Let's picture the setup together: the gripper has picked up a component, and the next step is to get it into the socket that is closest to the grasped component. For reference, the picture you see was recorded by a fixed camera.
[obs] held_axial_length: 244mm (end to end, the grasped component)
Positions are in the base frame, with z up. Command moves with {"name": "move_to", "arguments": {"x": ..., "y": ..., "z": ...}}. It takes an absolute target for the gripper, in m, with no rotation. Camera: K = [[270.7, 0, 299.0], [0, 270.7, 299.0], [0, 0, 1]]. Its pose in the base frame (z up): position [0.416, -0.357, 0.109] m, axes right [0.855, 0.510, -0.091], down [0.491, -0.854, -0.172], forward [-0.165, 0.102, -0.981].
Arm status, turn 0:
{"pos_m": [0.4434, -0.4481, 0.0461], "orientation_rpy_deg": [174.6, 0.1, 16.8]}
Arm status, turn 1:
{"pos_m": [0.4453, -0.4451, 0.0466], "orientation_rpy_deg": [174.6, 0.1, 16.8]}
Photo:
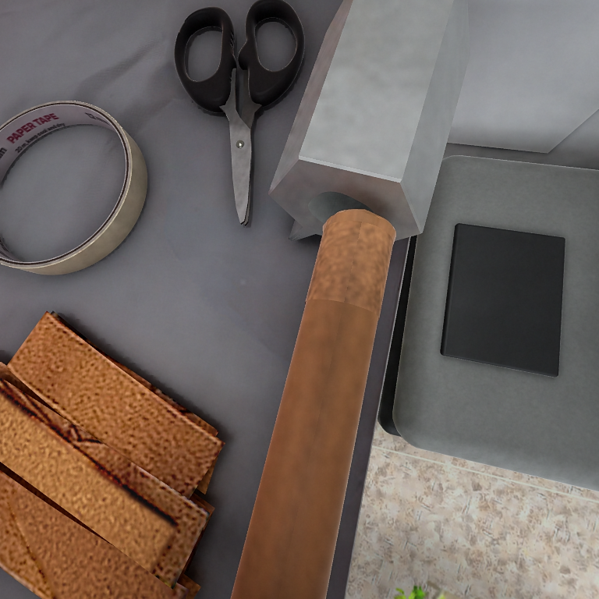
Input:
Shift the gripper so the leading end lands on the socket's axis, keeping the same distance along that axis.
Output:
{"name": "move_to", "arguments": {"x": 0.4393, "y": -0.4465, "z": 0.0402}}

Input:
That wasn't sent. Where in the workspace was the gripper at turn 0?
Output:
[0.4434, -0.4481, 0.0461]

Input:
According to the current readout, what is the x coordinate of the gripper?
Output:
0.4453 m
